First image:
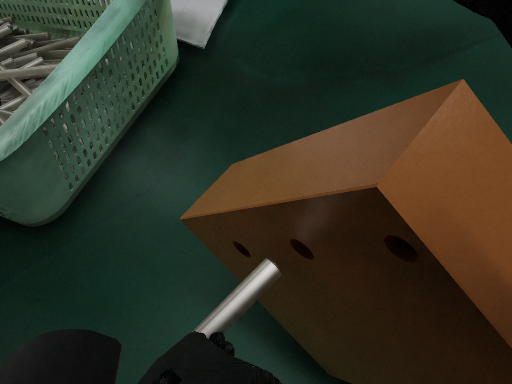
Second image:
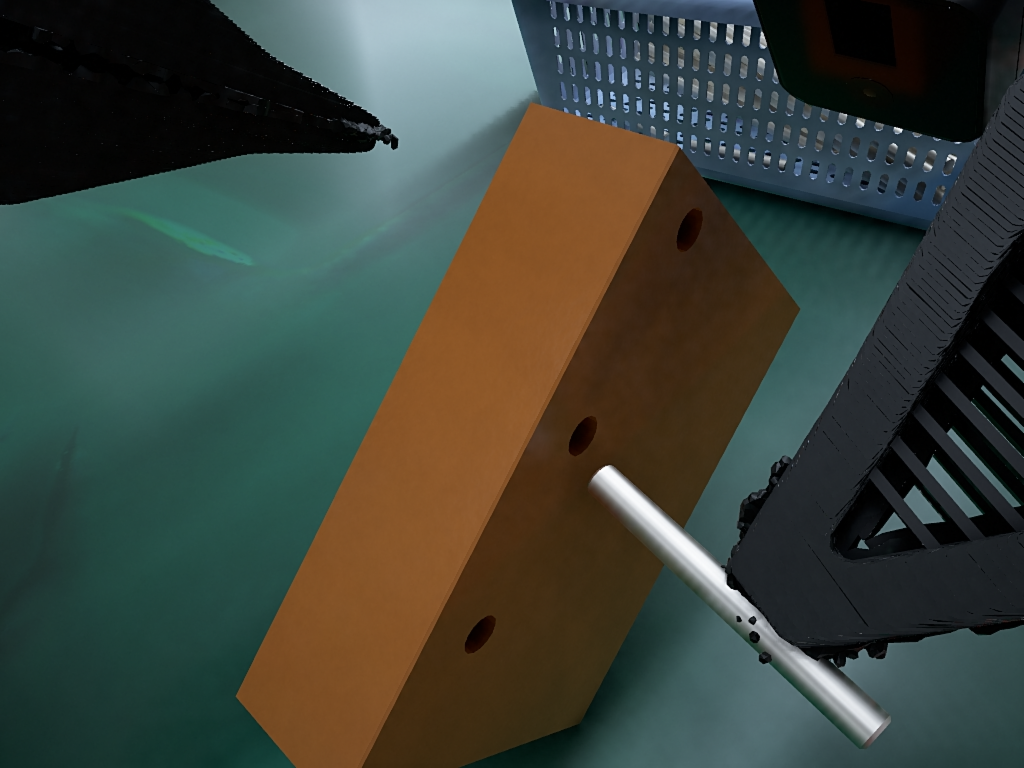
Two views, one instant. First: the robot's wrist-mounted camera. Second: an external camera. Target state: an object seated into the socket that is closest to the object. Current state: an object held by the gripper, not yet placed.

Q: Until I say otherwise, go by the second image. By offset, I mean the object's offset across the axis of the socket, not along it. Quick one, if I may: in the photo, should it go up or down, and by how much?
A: Up, 4.8 mm

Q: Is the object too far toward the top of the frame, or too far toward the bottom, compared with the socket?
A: Too far toward the bottom

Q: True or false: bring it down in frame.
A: False

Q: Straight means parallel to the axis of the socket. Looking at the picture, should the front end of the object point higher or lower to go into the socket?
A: lower

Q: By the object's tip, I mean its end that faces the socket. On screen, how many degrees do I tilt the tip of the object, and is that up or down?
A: 11°, down

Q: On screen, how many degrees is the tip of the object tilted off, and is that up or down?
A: 11°, up
